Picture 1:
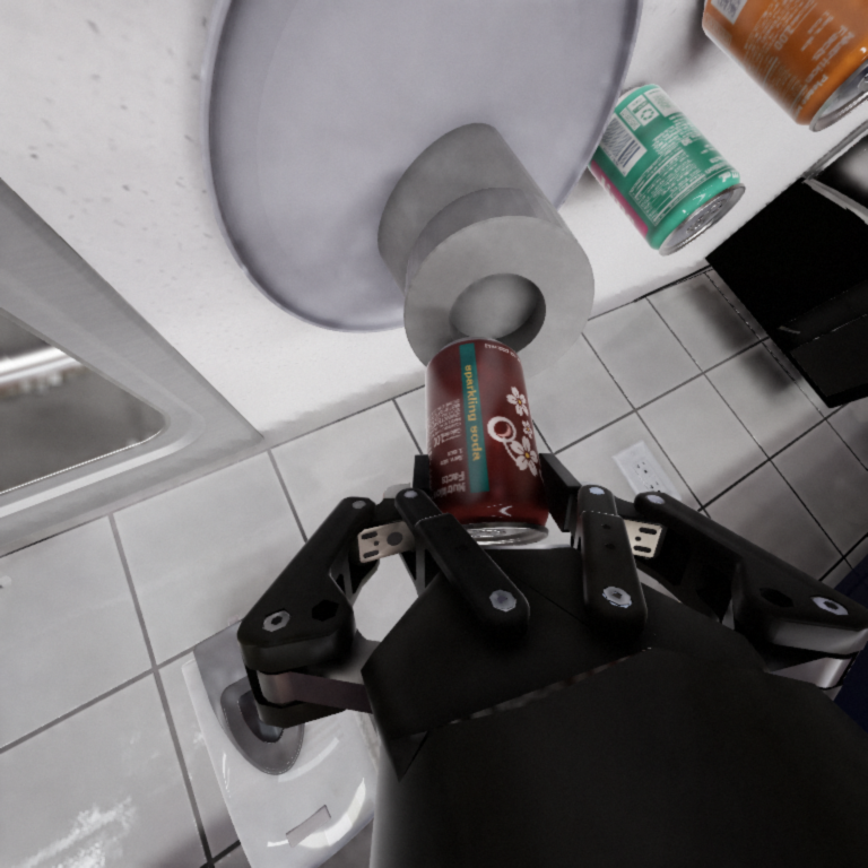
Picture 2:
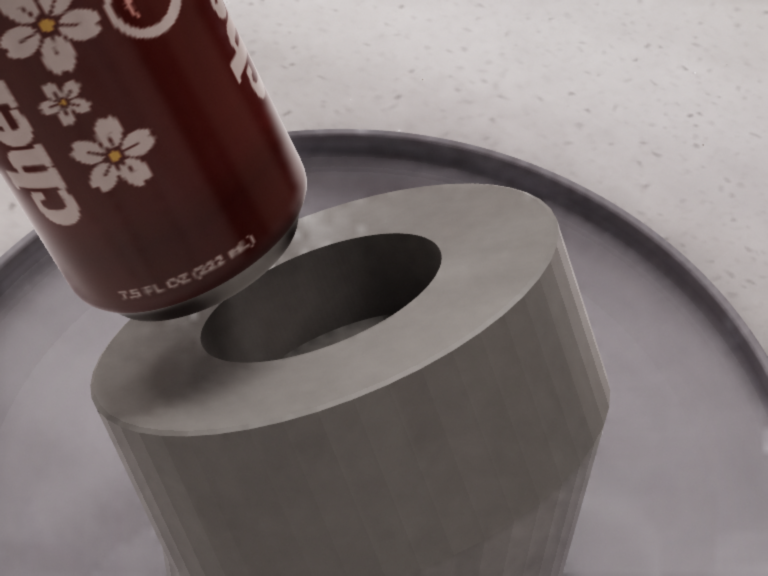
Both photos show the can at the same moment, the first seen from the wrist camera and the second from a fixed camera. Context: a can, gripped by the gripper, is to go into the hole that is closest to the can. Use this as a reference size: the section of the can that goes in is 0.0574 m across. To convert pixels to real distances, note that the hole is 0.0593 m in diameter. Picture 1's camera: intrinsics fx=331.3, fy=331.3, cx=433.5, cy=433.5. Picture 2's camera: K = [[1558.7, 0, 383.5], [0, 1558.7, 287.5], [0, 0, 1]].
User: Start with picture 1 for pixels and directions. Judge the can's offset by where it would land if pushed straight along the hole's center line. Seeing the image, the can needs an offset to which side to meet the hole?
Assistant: The right
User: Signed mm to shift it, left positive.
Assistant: -19.0 mm
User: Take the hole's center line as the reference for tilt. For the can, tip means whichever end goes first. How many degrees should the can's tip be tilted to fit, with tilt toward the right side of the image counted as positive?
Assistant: -3°
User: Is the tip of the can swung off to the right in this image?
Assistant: Yes.
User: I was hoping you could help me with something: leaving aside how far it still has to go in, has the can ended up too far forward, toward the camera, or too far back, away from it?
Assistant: back
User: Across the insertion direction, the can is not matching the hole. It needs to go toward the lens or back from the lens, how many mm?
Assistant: Toward the lens, 10.1 mm.
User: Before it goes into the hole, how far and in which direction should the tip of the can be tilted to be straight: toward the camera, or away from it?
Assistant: 10° away from the camera
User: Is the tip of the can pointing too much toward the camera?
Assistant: Yes
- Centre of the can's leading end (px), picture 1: (472, 362)
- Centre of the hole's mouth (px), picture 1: (496, 321)
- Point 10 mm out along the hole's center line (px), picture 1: (498, 330)
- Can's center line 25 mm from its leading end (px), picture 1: (475, 397)
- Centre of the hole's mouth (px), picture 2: (320, 294)
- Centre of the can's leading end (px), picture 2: (204, 255)
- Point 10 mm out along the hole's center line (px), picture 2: (305, 256)
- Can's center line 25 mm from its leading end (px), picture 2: (153, 164)
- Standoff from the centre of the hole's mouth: 21.3 mm
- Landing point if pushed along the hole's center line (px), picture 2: (239, 336)
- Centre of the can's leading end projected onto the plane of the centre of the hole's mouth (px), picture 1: (469, 341)
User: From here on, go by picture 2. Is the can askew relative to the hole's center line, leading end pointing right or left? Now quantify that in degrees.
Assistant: 5° right
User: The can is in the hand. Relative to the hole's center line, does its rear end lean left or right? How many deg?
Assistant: 5° left
